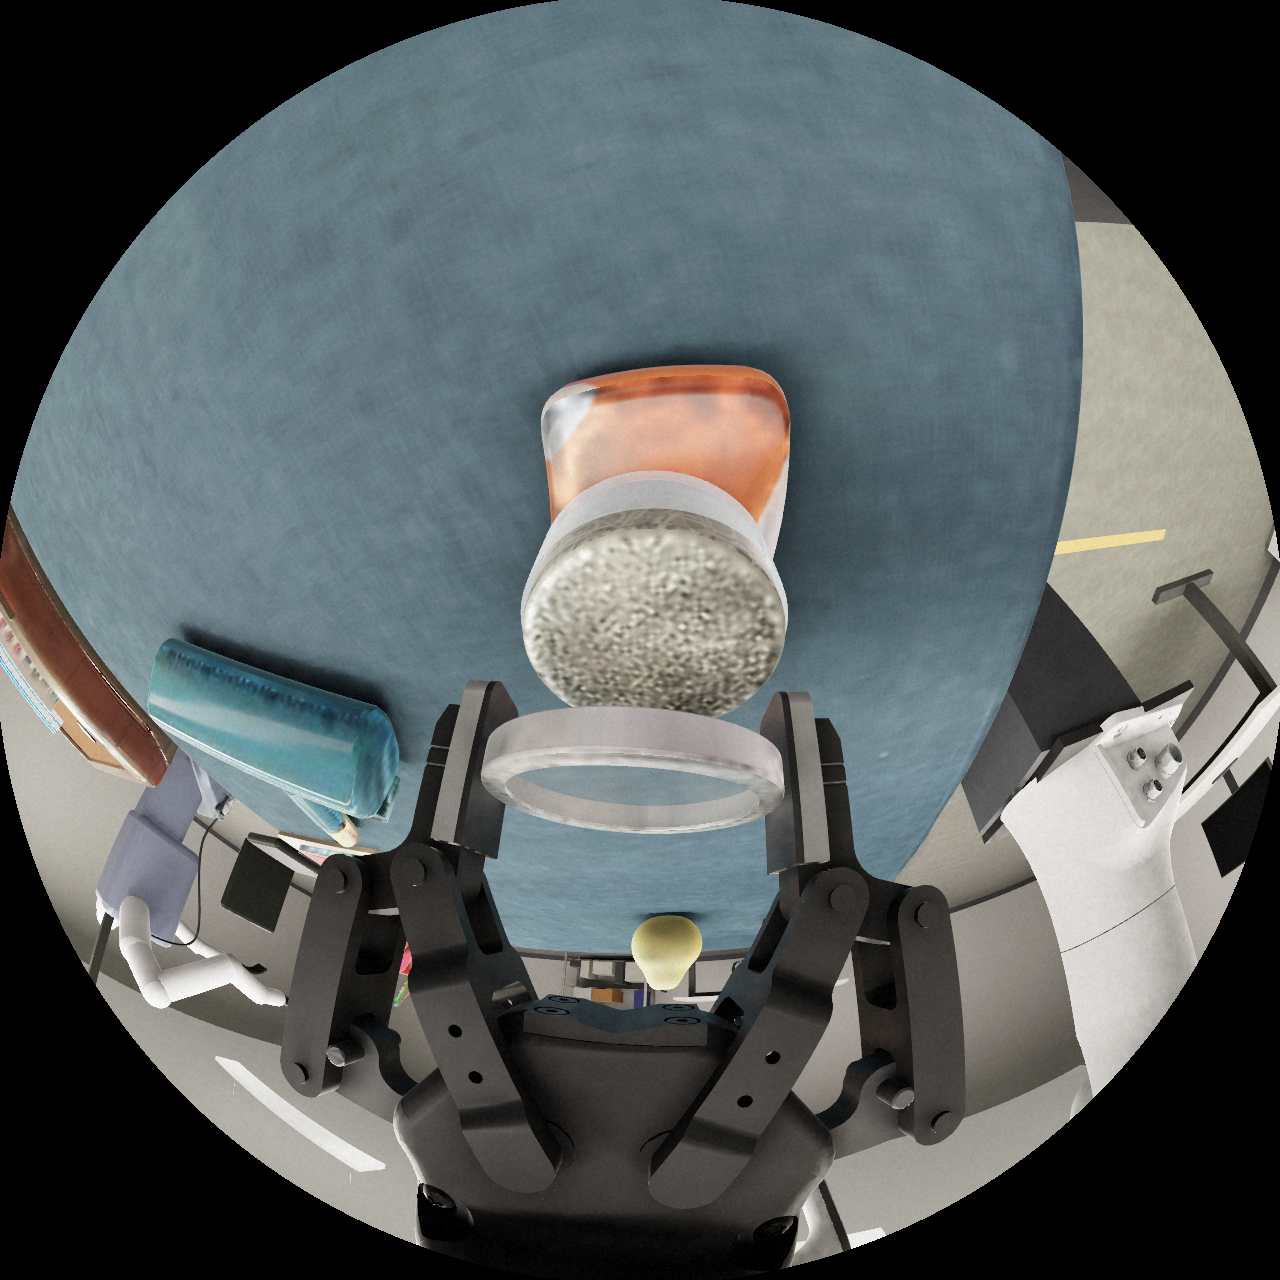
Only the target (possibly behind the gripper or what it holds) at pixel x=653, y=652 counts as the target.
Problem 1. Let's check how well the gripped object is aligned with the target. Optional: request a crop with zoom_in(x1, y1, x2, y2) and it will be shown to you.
zoom_in(400, 320, 940, 860)
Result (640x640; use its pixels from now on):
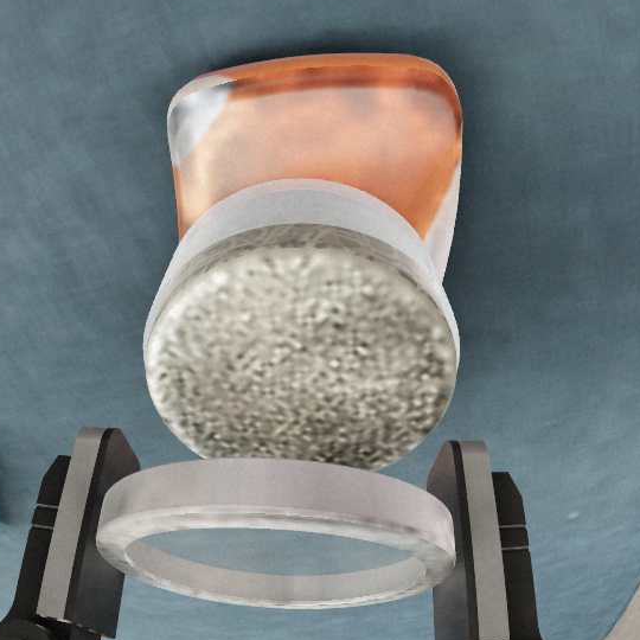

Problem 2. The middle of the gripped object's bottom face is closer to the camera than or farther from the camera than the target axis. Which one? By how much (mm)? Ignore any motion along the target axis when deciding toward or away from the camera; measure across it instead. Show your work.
Leading end at (276, 534), target at (299, 394)
Gap along the axis ≈ 17.2 mm
Pushed straight on, it lands at (280, 461)
Its miss has a component of 68.3 px farther from the camera
Scale that way ≈ 3.63 px/mm
Offset = 68.3 / 3.63 = 18.8 mm
Final answer: 18.8 mm farther

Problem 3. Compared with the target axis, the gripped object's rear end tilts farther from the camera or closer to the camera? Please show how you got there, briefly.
Leading end at (276, 534)
10 mm back along its center line: (273, 588)
If it were straight, that would be at (273, 583)
The difference has a component of 5.7 px farther from the camera
At about 2.5 px/mm, that's 5.7 / 2.5 = 2.3 mm
Its rear end leans asin(2.3 / 10) = 13° that way, so its leading end points closer to the camera
Final answer: Farther

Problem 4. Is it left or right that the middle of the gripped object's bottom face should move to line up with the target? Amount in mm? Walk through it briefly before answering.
Leading end at (276, 534), target at (299, 394)
Gap along the axis ≈ 17.2 mm
Pushed straight on, it lands at (280, 461)
Its miss has a component of 16.3 px left
Scale that way ≈ 5.33 px/mm
Offset = 16.3 / 5.33 = 3.1 mm
Final answer: 3.1 mm right
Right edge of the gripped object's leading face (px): (445, 538)
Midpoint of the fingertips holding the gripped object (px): (280, 463)
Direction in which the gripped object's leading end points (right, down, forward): [0.05, -0.81, 0.58]
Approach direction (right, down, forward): [0.04, -0.66, 0.75]
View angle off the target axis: 43°
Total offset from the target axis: 19.1 mm
